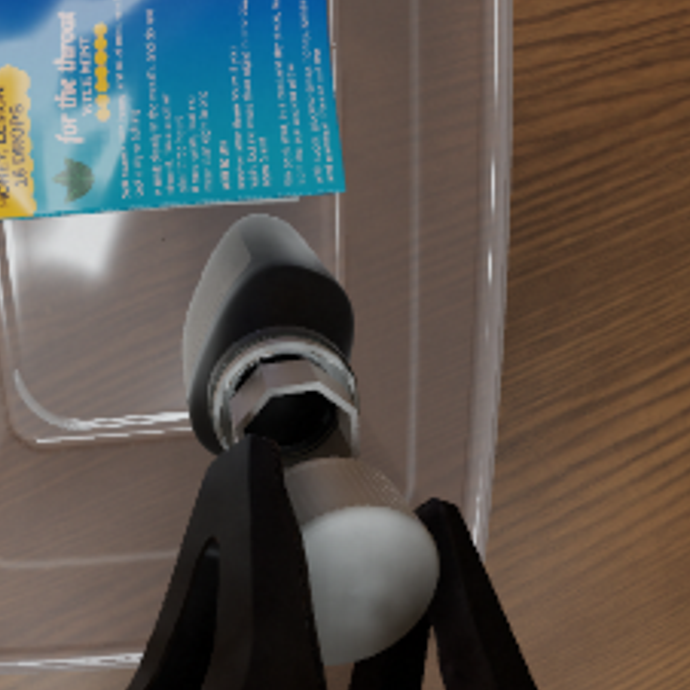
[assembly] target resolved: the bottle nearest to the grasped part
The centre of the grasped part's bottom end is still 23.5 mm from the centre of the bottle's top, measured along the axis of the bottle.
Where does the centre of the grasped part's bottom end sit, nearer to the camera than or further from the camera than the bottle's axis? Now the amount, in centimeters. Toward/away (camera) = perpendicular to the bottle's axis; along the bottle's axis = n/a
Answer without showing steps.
0.58 cm further
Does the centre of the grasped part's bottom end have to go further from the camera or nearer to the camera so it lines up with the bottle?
Nearer
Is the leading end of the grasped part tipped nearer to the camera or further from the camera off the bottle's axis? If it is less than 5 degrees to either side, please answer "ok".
ok
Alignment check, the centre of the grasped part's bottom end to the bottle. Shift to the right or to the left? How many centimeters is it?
0.24 cm right
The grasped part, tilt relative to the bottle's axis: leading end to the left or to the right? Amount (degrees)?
6.5 degrees left
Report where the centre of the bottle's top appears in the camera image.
(298, 442)
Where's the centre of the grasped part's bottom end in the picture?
(319, 538)
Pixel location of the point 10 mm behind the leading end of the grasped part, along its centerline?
(339, 571)
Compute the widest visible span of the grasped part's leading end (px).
181
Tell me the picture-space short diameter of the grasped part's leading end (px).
146
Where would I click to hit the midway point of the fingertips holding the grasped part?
(343, 493)
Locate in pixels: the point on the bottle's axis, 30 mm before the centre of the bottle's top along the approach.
(331, 525)
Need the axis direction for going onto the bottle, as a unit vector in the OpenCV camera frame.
[-0.20, -0.33, 0.92]
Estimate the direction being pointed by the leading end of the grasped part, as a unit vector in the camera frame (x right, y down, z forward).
[-0.32, -0.32, 0.89]
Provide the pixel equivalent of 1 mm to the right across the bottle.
5.4
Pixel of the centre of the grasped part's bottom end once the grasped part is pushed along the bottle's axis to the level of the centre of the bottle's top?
(296, 472)
